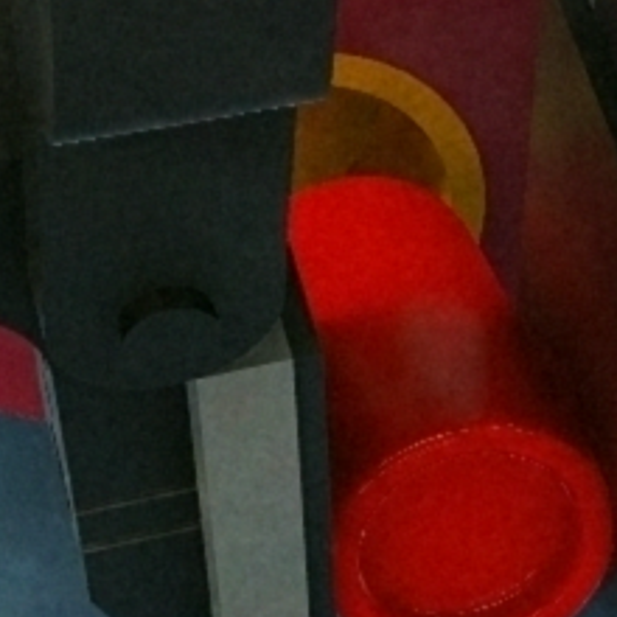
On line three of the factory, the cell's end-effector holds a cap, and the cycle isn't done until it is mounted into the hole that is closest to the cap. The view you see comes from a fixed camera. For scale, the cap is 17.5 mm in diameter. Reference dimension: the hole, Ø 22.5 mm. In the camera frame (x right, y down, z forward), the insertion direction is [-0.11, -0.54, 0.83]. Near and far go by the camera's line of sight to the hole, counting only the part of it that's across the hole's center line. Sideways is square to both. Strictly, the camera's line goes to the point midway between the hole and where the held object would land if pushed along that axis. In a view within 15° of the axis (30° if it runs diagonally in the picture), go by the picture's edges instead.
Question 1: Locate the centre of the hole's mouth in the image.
(290, 229)
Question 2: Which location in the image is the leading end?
(349, 288)
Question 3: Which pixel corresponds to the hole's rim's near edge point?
(232, 102)
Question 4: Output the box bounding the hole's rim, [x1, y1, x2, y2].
[130, 84, 451, 365]
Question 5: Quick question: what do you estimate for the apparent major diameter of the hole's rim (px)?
331
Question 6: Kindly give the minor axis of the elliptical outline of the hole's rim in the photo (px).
270
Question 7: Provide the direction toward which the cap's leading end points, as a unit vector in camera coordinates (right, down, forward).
[-0.09, -0.51, 0.85]
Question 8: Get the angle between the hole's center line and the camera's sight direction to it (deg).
34
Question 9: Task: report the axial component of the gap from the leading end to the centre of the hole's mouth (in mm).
9
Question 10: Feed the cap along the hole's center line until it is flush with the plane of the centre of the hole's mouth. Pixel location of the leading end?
(317, 219)
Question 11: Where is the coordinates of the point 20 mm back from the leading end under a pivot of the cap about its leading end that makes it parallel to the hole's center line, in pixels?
(429, 460)
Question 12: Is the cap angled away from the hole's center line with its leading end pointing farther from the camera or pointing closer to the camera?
farther
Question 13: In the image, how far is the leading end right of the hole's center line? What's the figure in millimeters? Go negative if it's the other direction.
2
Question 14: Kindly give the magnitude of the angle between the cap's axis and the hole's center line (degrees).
2
